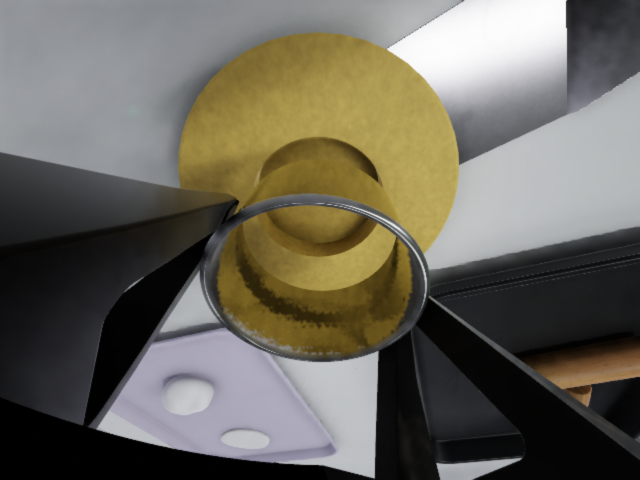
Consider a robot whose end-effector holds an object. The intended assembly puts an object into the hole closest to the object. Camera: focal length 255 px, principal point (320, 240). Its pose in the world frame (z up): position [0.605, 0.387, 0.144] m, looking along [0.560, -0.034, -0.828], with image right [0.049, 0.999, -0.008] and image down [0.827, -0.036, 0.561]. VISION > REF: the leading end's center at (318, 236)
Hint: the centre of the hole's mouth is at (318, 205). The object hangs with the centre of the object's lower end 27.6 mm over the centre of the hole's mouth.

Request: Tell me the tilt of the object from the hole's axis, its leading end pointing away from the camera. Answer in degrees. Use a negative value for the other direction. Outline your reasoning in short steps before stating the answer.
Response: Leading end at (318, 236)
30 mm back along its center line: (314, 287)
If it were straight, that would be at (317, 286)
The difference has a component of 0.5 px further from the camera
At about 2.21 px/mm, that's 0.5 / 2.21 = 0.2 mm
Its rear end leans asin(0.2 / 30) = 0° that way
=> 0

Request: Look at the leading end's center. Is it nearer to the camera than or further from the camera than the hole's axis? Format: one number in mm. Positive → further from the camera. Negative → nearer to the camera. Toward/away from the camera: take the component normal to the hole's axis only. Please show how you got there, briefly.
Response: Leading end at (318, 236), hole at (318, 205)
Gap along the axis ≈ 27.6 mm
Pushed straight in, it lands at (319, 207)
Its miss has a component of 1.7 px further from the camera
Scale that way ≈ 1.76 px/mm
Offset = 1.7 / 1.76 = 1.0 mm
=> 1.0

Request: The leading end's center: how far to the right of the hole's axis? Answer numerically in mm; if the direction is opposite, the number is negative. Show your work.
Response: Leading end at (318, 236), hole at (318, 205)
Gap along the axis ≈ 27.6 mm
Pushed straight in, it lands at (319, 207)
Its miss has a component of 1.3 px to the right
Scale that way ≈ 1.95 px/mm
Offset = 1.3 / 1.95 = 0.7 mm
=> 0.7

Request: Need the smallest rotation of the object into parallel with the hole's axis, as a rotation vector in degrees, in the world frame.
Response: [-2, 0, 0]

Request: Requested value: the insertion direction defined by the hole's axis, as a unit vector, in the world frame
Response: [0.00, 0.00, -1.00]

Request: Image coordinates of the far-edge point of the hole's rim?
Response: (317, 256)

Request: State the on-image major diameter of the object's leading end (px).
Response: 156

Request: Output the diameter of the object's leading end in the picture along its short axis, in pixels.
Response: 131

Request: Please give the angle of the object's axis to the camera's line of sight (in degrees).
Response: 34

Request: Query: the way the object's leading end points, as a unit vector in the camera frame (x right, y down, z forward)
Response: [0.05, -0.57, 0.82]
